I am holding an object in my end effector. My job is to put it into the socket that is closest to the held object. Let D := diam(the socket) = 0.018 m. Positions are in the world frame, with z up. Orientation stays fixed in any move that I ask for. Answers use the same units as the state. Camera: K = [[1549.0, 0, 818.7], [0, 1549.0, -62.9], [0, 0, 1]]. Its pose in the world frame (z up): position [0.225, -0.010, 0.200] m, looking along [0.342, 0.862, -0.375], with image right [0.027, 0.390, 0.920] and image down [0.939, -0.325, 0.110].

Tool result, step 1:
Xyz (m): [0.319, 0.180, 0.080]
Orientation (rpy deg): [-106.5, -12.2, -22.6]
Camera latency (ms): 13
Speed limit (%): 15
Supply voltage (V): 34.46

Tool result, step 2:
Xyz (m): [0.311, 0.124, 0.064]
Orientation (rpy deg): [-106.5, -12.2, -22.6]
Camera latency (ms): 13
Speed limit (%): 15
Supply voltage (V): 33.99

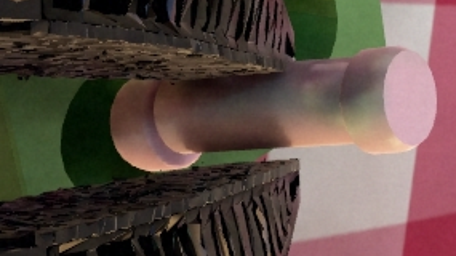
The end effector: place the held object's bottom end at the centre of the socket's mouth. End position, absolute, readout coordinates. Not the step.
[0.312, 0.123, 0.060]
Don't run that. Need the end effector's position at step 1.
[0.319, 0.180, 0.080]
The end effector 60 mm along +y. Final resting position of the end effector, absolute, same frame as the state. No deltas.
[0.311, 0.184, 0.064]
